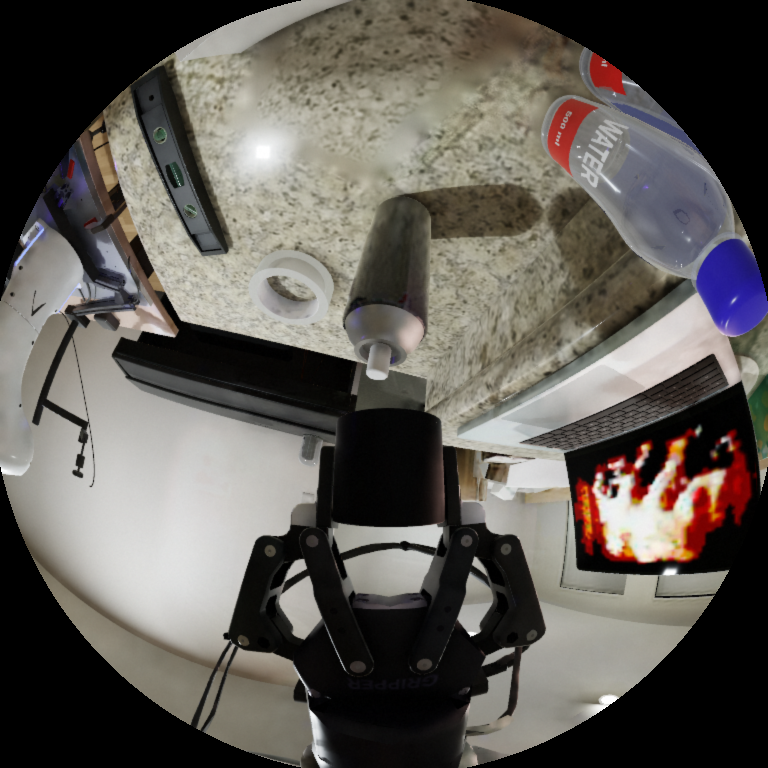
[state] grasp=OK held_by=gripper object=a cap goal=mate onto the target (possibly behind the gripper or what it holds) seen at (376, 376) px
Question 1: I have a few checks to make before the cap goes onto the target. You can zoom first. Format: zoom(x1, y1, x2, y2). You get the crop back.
zoom(290, 340, 480, 530)
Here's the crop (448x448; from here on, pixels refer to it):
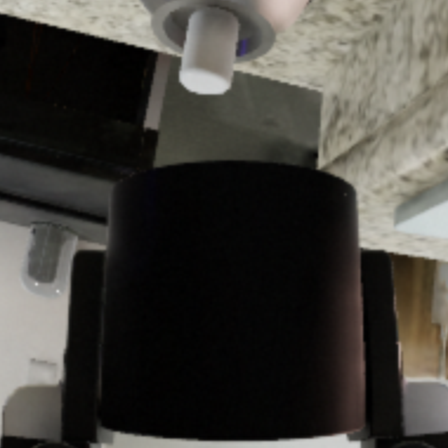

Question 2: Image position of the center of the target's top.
[204, 85]

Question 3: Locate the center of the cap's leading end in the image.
[233, 200]

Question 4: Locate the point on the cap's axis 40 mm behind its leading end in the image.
[231, 395]

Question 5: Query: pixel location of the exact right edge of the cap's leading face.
[353, 203]

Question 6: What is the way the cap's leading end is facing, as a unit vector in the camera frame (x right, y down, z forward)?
[0.02, -0.91, 0.42]

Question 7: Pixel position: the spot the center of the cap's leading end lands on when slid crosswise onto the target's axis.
[187, 197]

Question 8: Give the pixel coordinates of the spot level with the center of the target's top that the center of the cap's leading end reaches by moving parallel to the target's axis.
[247, 86]

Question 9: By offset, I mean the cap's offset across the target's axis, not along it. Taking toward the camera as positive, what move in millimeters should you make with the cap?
-2.4 mm

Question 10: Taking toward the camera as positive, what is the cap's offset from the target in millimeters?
2.4 mm

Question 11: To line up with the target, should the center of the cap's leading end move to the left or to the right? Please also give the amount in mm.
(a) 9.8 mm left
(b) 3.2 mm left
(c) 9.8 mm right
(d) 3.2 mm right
a

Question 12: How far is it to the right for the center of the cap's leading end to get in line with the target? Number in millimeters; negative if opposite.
-9.8

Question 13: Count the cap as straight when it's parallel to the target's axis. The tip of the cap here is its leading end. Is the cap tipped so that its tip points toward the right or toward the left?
Its tip points toward the left.
